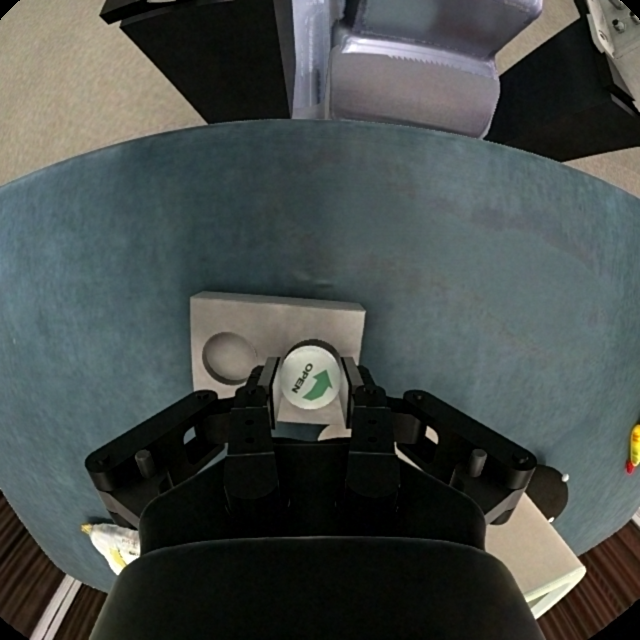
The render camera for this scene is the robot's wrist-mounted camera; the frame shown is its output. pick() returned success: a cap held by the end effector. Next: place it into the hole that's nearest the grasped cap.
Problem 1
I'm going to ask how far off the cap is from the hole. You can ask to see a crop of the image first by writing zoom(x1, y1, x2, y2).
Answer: zoom(240, 280, 370, 410)
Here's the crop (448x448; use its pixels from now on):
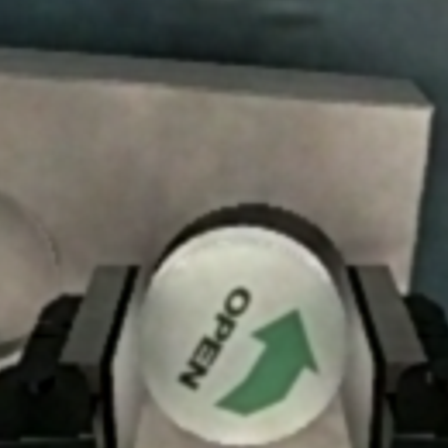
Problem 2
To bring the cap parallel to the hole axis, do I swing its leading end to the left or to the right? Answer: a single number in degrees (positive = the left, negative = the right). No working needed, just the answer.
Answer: 0
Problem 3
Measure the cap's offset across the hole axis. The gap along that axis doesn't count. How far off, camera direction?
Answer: 2.7 mm too close to the camera.
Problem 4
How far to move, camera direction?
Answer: 2.7 mm away from the camera.
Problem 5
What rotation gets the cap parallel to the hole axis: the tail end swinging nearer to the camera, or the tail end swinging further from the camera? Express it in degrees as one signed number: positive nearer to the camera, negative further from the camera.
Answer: -13
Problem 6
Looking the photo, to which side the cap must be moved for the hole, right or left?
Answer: Right
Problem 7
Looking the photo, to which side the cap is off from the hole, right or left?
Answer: Left
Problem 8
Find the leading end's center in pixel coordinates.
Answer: [242, 326]
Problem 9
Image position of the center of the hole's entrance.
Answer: [251, 299]
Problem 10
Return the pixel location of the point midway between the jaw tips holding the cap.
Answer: [242, 339]
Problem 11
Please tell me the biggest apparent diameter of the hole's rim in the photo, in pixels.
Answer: 201 px
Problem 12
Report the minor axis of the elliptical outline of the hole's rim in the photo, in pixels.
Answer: 183 px
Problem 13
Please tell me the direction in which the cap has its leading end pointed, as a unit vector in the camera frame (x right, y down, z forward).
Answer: [-0.04, -0.03, 1.00]
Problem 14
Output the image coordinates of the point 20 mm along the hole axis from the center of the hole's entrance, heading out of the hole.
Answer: [252, 348]
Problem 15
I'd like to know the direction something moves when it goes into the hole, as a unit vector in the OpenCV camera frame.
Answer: [-0.04, -0.24, 0.97]
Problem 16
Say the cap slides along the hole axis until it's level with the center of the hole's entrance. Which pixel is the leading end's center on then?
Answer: [241, 285]
